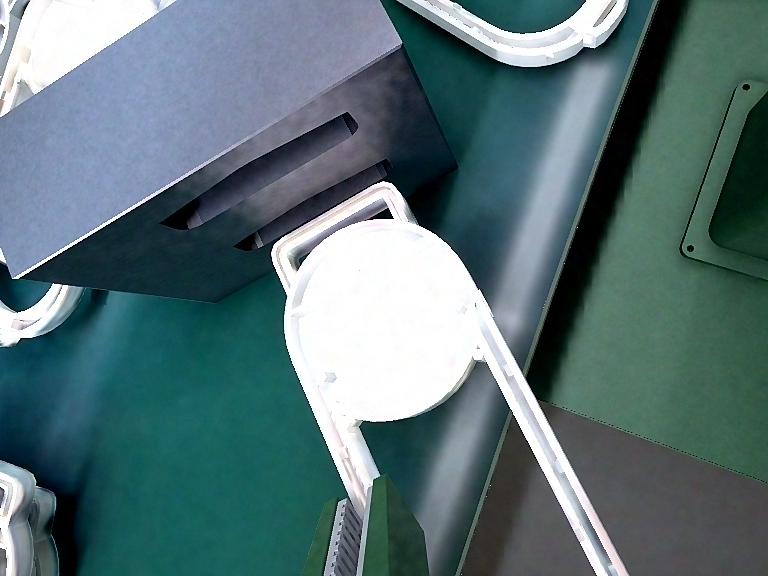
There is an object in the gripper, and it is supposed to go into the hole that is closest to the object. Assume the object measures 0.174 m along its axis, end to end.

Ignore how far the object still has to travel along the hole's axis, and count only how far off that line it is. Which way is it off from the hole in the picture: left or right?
Right
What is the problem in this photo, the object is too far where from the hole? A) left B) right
B
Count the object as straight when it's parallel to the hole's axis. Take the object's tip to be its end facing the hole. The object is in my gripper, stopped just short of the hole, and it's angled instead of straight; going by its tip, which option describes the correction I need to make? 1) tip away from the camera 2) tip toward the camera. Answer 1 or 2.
2
